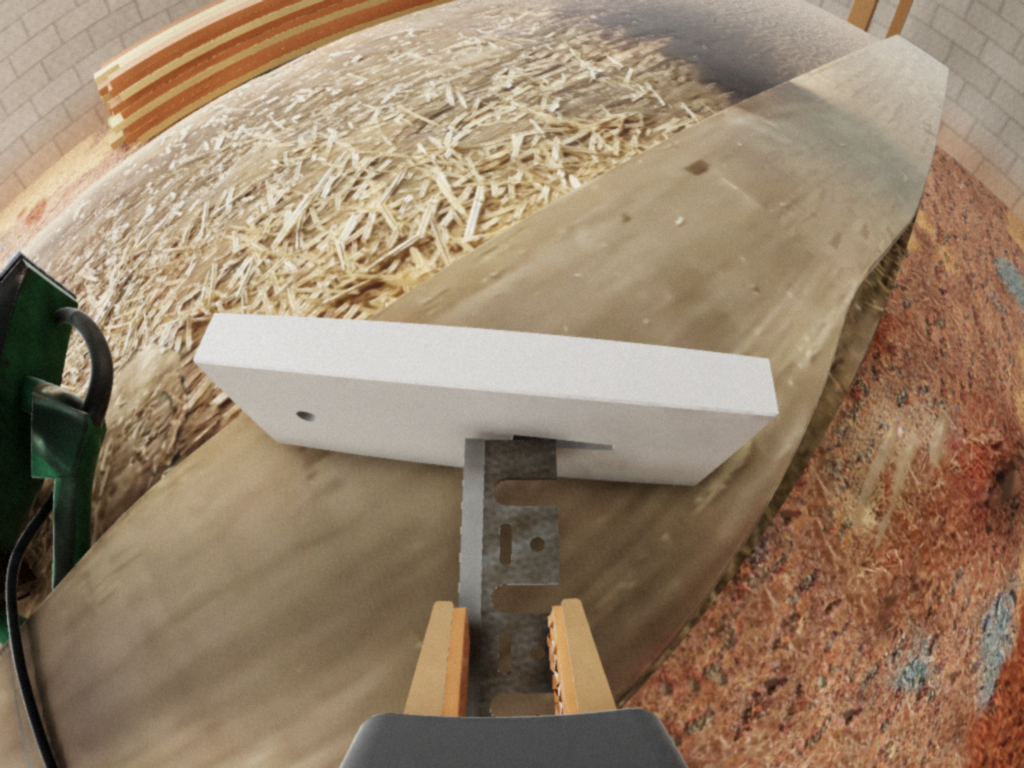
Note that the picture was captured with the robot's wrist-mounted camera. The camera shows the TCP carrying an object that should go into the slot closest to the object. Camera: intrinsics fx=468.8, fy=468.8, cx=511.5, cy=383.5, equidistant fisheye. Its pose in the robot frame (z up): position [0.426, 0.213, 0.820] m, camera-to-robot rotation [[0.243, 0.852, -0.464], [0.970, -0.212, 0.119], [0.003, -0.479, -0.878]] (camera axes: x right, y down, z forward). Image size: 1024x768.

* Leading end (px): [510, 440]
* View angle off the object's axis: 68.1°

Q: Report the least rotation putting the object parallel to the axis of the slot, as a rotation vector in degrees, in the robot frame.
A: [0, 0, -5]

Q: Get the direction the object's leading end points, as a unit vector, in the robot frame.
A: [-0.97, 0.25, -0.01]
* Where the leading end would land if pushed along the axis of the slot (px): [511, 432]
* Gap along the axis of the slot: 3 mm
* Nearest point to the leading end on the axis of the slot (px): [562, 452]

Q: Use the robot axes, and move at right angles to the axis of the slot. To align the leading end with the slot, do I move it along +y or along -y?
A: +y

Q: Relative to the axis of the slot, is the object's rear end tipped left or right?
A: Right

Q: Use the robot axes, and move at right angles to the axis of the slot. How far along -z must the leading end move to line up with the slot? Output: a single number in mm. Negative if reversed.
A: +6

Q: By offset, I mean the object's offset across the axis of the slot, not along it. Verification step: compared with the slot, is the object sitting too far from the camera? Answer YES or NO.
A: NO

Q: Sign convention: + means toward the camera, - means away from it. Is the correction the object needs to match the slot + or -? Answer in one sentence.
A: The correction is -.
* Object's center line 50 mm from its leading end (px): [508, 630]
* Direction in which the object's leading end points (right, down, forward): [0.01, -0.88, 0.48]
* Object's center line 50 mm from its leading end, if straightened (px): [489, 628]
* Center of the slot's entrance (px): [562, 444]
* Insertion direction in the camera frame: [0.10, -0.87, 0.48]
